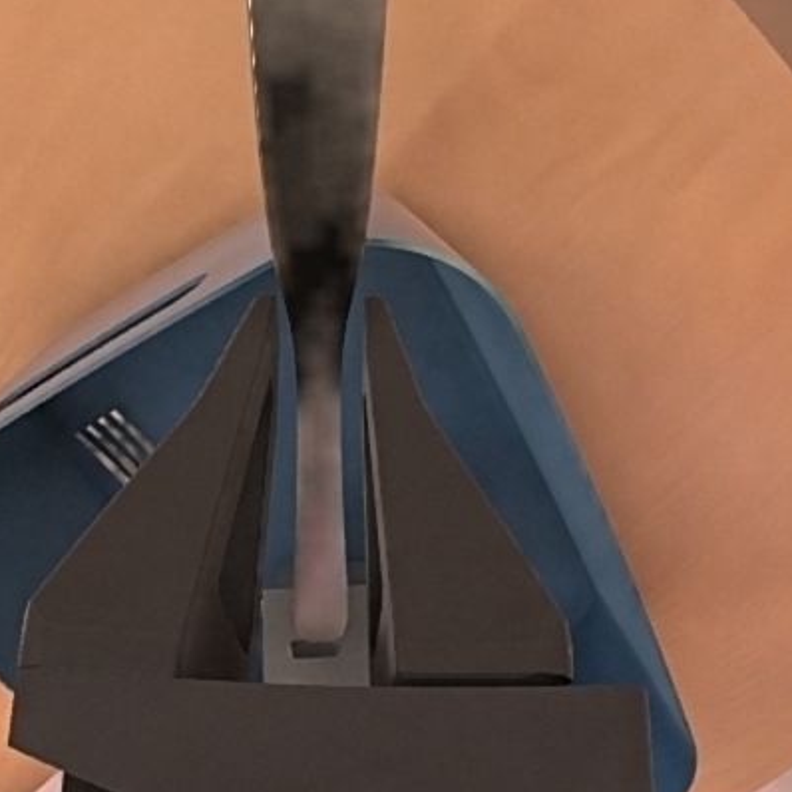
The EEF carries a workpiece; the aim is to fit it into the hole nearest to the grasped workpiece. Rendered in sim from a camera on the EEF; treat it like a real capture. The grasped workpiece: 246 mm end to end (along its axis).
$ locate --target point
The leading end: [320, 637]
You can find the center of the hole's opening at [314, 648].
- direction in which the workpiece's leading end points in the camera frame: [-0.01, 0.63, 0.78]
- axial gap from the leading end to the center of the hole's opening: 17.3 mm
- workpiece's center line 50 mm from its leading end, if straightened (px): [317, 575]
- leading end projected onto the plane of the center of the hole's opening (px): [321, 653]
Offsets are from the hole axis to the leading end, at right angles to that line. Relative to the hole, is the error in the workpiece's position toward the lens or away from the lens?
Toward the lens
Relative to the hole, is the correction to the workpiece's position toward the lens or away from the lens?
Away from the lens
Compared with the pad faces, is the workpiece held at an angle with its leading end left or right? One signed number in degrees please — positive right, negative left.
-0.6
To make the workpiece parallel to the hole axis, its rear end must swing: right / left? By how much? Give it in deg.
left, 1.2 degrees
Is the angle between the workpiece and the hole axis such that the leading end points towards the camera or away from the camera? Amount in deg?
towards, 9.5 degrees
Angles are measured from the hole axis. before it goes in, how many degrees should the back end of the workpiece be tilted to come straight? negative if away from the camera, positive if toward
+9.5°
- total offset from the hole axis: 2.7 mm
